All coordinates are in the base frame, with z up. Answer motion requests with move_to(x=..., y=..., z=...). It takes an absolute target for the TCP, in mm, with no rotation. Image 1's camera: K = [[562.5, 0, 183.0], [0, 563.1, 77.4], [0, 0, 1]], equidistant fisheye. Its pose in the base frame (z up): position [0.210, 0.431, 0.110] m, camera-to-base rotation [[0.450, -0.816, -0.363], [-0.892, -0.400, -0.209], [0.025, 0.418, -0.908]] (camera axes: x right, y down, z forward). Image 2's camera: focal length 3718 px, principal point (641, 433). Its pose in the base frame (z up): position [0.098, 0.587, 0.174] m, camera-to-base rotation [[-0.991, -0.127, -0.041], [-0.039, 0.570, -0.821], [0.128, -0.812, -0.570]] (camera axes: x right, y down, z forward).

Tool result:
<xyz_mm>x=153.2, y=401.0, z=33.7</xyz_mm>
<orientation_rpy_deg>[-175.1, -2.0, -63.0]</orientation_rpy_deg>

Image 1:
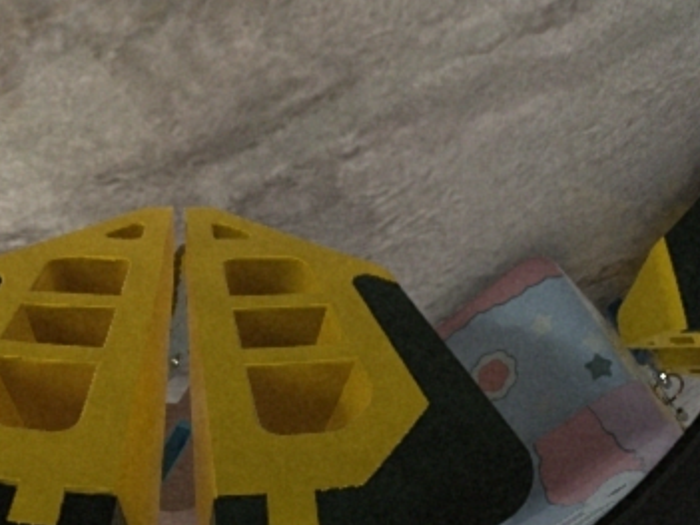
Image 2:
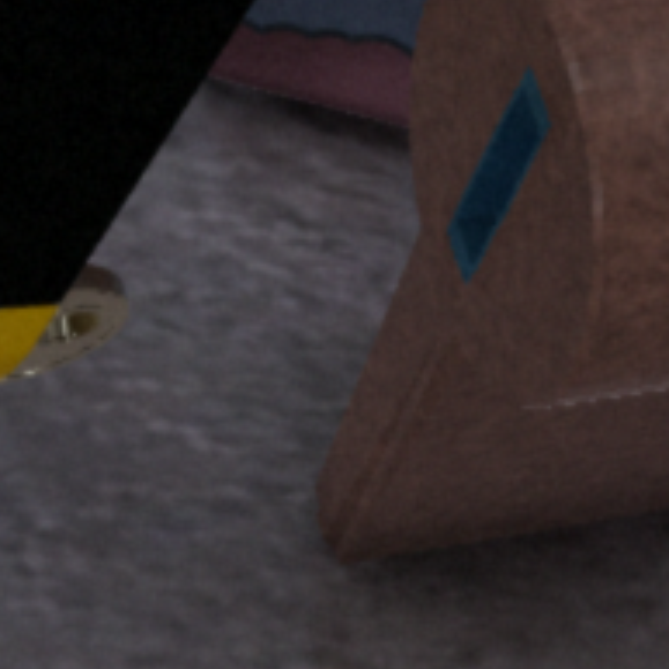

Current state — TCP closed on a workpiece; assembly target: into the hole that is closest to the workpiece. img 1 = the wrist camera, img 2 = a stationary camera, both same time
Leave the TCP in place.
move_to(x=153.2, y=401.0, z=33.7)

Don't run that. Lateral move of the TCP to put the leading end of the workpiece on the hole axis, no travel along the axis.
move_to(x=152.9, y=401.5, z=39.4)
